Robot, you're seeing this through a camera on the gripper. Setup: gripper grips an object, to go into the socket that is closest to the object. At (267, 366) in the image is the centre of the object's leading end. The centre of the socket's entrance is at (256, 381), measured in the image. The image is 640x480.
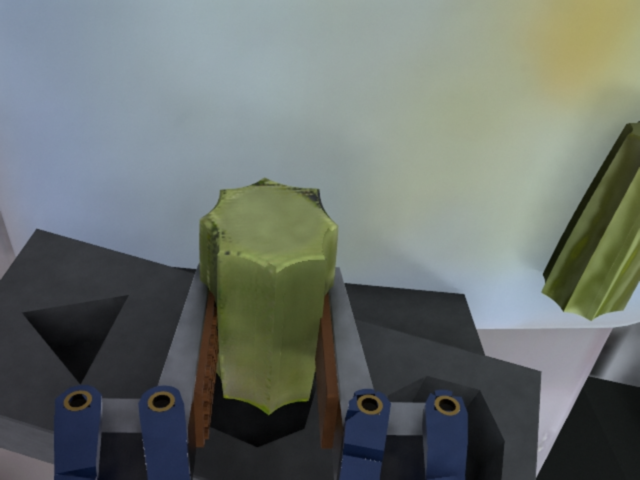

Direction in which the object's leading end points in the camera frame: [-0.08, 0.72, 0.69]
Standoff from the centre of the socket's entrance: 3 mm
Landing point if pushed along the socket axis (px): (266, 370)
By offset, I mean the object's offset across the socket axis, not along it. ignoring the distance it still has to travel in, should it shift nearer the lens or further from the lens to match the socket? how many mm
nearer the lens, 4 mm
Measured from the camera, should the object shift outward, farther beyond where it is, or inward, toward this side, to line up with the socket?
Inward
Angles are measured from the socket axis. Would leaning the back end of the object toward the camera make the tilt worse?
No
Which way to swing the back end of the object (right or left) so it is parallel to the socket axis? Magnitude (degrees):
Right, 1 degree
